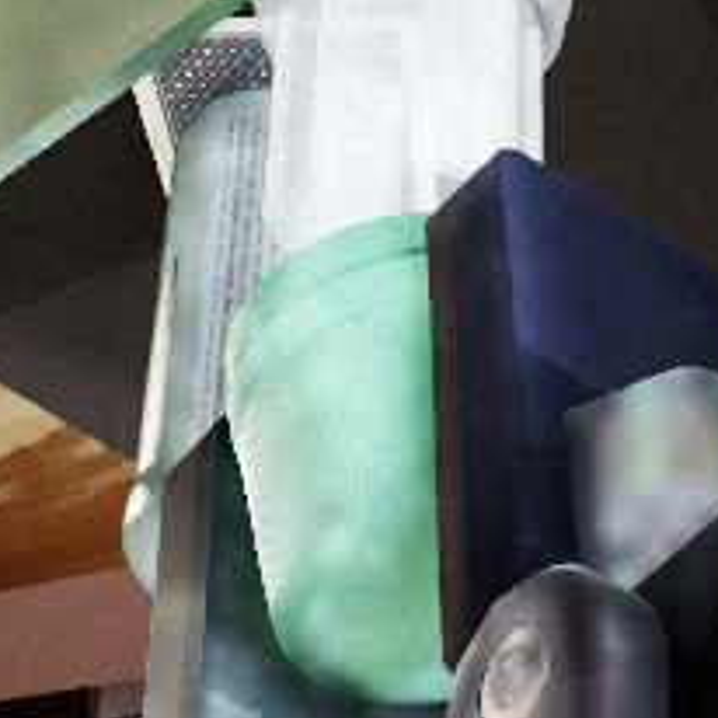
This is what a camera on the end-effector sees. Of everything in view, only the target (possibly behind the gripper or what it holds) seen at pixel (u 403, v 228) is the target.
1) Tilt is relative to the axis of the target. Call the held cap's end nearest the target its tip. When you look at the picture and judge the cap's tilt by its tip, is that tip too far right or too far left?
The tip is too far left.

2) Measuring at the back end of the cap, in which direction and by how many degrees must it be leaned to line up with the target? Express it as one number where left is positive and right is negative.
+13°

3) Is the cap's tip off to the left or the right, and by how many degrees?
The left, 13°

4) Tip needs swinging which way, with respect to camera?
Toward the camera.
